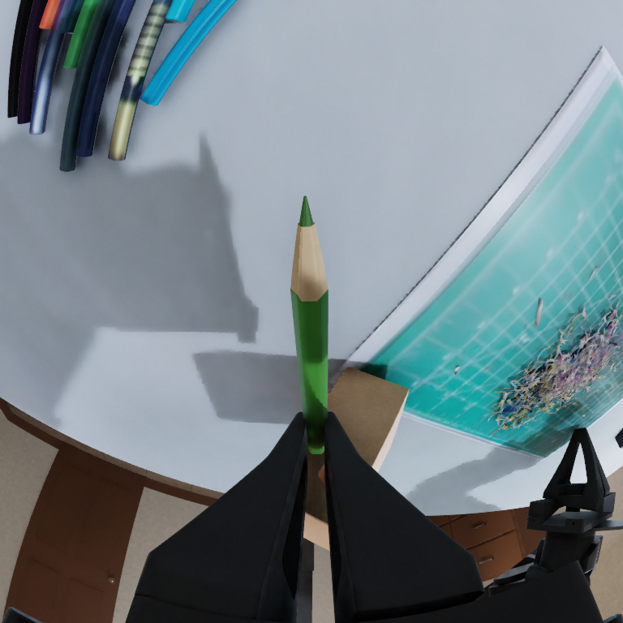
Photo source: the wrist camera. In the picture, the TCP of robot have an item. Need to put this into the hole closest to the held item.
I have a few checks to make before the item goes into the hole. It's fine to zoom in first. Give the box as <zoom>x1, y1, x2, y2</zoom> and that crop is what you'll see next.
<zoom>260, 400, 380, 520</zoom>
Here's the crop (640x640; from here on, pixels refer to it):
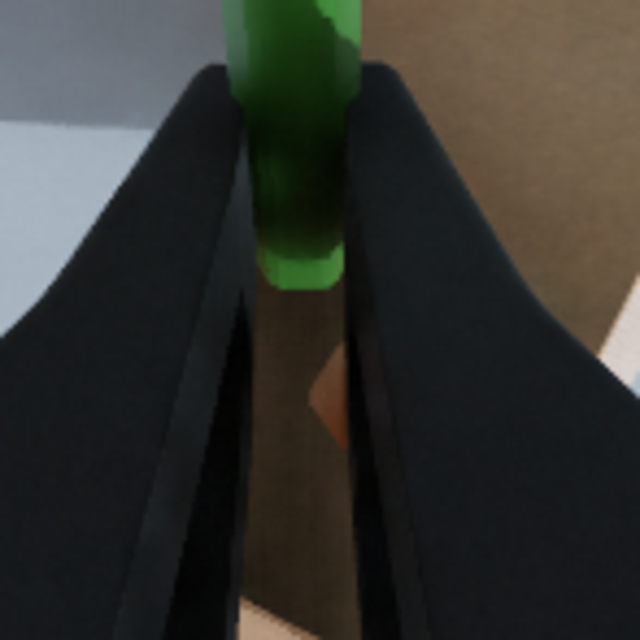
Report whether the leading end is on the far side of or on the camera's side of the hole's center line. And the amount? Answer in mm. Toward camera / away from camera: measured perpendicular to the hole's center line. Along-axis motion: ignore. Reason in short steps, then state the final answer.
Leading end at [302, 247], hole at [383, 395]
Gap along the axis ≈ 9.1 mm
Pushed straight in, it lands at [305, 301]
Its miss has a component of 93.7 px away from the camera
Scale that way ≈ 11.42 px/mm
Offset = 93.7 / 11.42 = 8.2 mm
=> far side, 8.2 mm
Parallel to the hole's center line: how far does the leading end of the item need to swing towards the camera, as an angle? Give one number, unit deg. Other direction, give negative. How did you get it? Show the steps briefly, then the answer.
If it were straight, the item would be seen about 28° from end-on
It's seen about 25° from end-on
Its back end leans 28 - 25 = 3° towards the camera, so its leading end points away from the camera
=> 3
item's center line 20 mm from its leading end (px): [296, 119]
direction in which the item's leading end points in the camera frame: [0.03, 0.76, 0.65]
